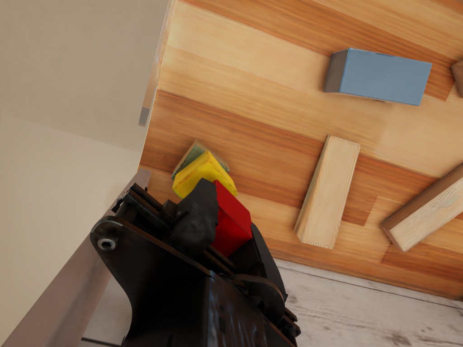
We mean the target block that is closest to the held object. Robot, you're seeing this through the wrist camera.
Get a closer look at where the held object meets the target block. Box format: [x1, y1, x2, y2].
[110, 110, 270, 270]
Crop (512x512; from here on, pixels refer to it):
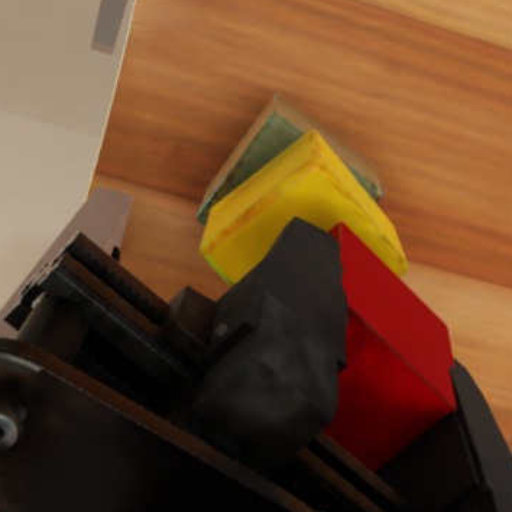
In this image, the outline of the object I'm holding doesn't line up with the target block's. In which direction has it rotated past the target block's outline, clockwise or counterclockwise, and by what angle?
Counterclockwise, 5°.
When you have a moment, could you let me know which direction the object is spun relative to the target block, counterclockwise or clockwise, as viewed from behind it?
Counterclockwise
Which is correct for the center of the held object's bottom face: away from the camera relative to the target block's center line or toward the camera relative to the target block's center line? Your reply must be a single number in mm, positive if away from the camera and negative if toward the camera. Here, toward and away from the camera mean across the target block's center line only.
9
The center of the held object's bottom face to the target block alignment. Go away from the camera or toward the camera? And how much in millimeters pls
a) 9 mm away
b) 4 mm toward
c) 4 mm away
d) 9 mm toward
d
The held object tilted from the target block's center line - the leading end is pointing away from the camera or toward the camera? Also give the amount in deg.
toward, 7 degrees
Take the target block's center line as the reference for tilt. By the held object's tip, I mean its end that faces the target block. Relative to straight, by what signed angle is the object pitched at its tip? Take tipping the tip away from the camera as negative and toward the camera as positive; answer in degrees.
+7°
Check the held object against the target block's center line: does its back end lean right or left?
left
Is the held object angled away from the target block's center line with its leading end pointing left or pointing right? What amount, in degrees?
right, 5 degrees
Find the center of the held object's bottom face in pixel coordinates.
(338, 319)
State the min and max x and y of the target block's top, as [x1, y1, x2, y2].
[195, 155, 412, 361]
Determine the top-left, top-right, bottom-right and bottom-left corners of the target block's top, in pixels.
(195, 251), (318, 155), (412, 270), (293, 361)
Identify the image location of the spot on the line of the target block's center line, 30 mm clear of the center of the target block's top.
(309, 322)
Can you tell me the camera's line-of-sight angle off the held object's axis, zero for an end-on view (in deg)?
30 degrees
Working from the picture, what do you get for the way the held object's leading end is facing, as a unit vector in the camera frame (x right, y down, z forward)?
[-0.03, -0.38, 0.92]
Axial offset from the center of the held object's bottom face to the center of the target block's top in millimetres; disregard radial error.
8 mm
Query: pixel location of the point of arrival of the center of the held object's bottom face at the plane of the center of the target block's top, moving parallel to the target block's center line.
(336, 304)
